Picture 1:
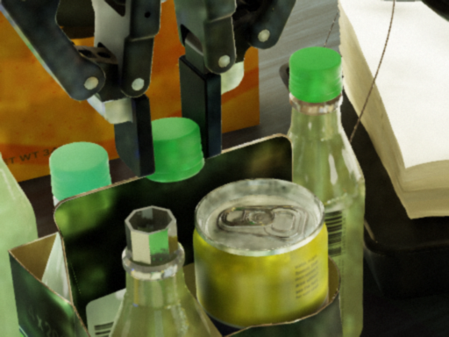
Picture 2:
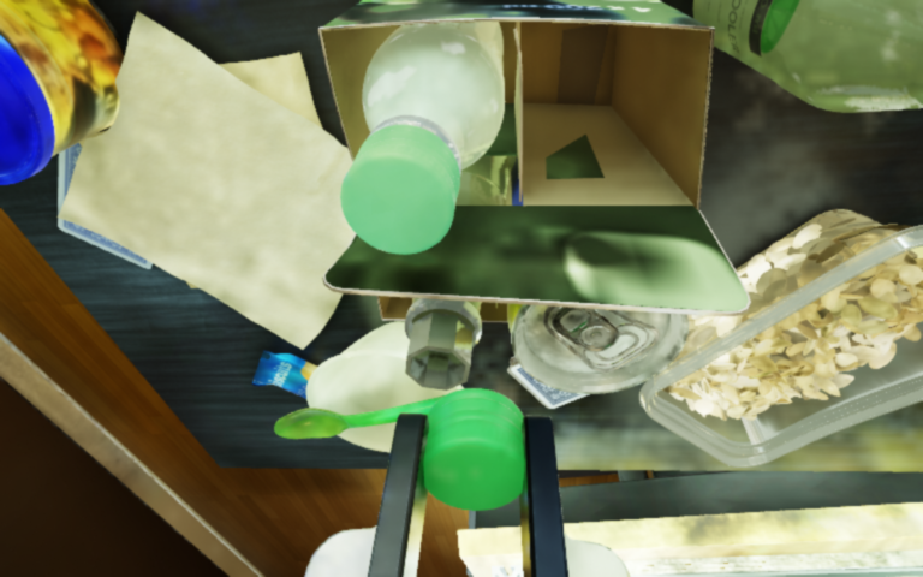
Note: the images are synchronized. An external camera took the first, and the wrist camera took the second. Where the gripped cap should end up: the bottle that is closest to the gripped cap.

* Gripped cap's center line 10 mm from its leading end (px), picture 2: (474, 451)
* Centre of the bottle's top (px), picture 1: (150, 220)

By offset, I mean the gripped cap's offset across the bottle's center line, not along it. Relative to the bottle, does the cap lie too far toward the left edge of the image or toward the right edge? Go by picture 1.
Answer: It lies too far toward the right edge.

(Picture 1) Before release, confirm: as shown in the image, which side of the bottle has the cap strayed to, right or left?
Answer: Right
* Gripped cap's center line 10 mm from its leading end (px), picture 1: (169, 147)
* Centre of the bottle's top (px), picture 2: (437, 369)
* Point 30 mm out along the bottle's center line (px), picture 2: (424, 461)
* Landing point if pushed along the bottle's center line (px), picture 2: (478, 367)

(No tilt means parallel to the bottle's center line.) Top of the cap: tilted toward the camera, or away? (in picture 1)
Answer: Away

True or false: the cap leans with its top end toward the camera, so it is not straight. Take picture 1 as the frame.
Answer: False
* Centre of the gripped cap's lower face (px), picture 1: (172, 170)

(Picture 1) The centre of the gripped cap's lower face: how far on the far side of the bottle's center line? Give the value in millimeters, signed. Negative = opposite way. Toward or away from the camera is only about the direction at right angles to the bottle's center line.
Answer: +6.8
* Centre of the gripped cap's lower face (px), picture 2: (475, 420)

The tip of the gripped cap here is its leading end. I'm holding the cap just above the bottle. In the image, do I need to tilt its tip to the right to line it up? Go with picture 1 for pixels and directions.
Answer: No

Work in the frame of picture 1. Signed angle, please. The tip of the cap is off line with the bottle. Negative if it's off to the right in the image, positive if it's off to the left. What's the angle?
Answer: -3.2°
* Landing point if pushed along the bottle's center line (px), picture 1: (175, 208)
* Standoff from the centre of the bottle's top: 18.6 mm
